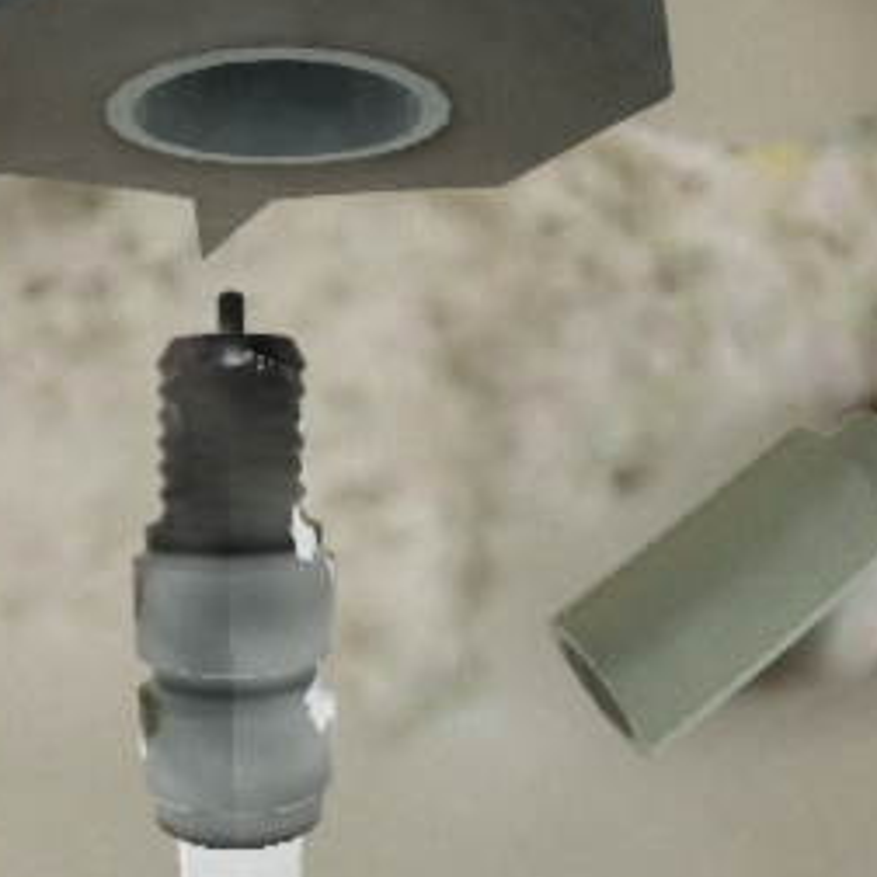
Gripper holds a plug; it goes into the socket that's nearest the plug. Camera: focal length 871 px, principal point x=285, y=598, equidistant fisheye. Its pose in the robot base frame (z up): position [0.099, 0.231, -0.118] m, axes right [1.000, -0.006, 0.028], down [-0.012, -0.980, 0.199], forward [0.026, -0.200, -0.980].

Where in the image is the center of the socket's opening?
x=277, y=115

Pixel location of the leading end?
x=230, y=289

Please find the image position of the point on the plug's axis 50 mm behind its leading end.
x=238, y=822

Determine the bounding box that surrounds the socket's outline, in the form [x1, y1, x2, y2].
[132, 59, 423, 157]

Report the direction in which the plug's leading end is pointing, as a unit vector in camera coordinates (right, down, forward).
[0.00, -0.98, -0.20]

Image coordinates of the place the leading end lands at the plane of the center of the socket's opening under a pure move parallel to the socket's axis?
x=230, y=159

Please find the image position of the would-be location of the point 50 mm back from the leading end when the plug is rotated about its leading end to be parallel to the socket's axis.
x=239, y=823

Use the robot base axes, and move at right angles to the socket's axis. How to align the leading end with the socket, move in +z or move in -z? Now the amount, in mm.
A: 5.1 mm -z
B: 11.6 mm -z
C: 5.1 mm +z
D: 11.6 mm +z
D

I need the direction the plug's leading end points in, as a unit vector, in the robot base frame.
[0.00, 1.00, 0.00]

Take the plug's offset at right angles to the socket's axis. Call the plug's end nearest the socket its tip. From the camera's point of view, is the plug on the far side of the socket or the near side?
The far side

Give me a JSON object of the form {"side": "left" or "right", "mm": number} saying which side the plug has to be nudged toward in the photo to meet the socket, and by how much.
{"side": "right", "mm": 3.9}

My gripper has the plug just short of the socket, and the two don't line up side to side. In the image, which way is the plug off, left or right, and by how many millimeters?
Left, 3.9 mm

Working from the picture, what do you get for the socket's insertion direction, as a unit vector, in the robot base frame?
[0.00, 1.00, 0.00]

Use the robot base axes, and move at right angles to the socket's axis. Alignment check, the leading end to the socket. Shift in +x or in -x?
+x
